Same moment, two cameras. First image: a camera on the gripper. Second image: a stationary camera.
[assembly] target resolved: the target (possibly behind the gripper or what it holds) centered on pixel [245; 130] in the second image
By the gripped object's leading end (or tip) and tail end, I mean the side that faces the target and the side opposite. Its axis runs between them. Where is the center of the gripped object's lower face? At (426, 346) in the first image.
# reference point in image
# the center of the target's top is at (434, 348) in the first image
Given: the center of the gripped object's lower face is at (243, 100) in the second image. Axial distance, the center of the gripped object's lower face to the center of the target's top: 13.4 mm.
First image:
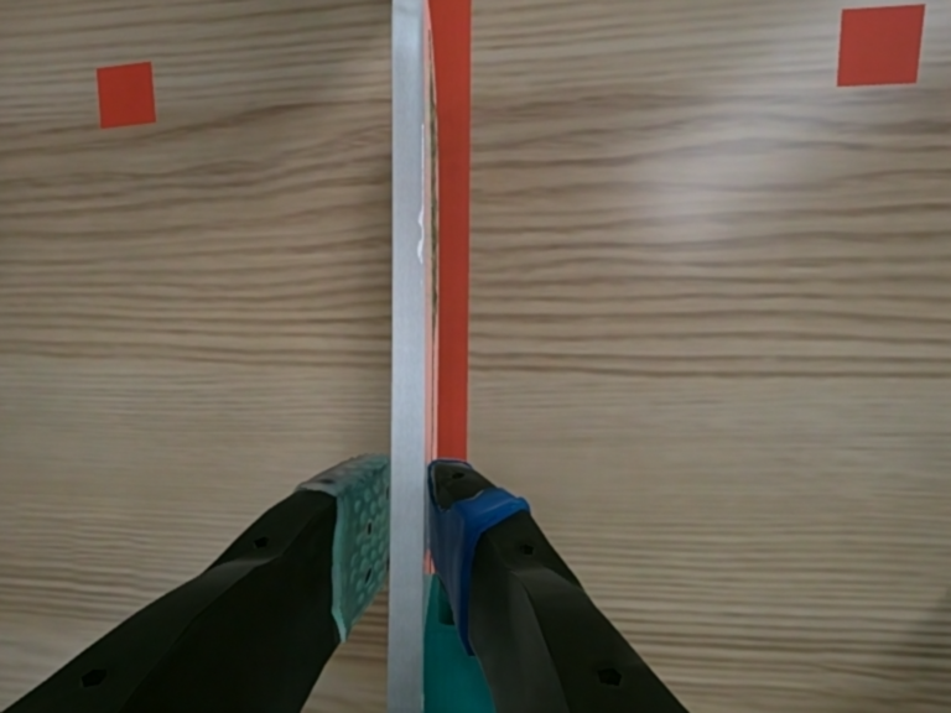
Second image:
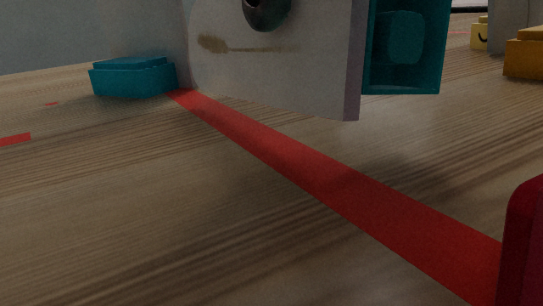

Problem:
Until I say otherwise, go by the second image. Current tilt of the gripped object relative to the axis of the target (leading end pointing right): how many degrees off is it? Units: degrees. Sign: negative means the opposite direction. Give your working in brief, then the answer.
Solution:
Leading end at (243, 100)
30 mm back along its center line: (244, 30)
If it were straight, that would be at (233, 30)
The difference has a component of 11.3 px right
At about 2.37 px/mm, that's 11.3 / 2.37 = 4.8 mm
Its tail end leans asin(4.8 / 30) = 9° that way, so its leading end points left
So: -9

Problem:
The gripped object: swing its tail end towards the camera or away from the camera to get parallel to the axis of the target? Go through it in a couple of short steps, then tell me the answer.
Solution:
If it were straight, the gripped object would be seen about 77° from end-on
It's seen about 84° from end-on
Its tail end leans 84 - 77 = 7° away from the camera, so its leading end points towards the camera
So: Towards

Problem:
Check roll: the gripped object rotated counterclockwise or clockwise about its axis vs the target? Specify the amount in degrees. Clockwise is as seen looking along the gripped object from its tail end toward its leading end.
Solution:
1° counterclockwise

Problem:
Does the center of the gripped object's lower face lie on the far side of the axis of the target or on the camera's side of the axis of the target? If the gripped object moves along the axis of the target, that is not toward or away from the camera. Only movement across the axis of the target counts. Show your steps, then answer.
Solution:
The second image: leading end at (243, 100), target at (245, 130)
The first image: leading end at (426, 346), target at (434, 348)
Let g be the gap along the axis, d the offset away from the second image's camera, and s the offset to the right in the second image
s ≈ 0.9 mm
In the second image it looks 12.9 mm out along the axis: 0.95 g + 0.3 d = 12.9
In the first image it looks -0.3 mm across the axis (down is positive): -0.94 d + 0.35 s = -0.3
Solving: g = 13.4 mm, d = 0.7 mm
So: Far side
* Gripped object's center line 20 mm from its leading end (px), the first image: (421, 340)
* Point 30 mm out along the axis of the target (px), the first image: (404, 347)
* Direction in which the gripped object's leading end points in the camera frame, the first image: [-0.03, 0.05, 1.00]
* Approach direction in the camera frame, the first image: [0.16, -0.01, 0.99]
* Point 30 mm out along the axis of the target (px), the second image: (236, 63)
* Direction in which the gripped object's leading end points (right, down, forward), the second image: [-0.04, 0.97, 0.23]
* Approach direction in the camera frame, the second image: [0.11, 0.92, 0.37]
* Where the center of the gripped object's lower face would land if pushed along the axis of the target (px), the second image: (247, 129)
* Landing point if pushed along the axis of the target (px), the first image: (437, 347)
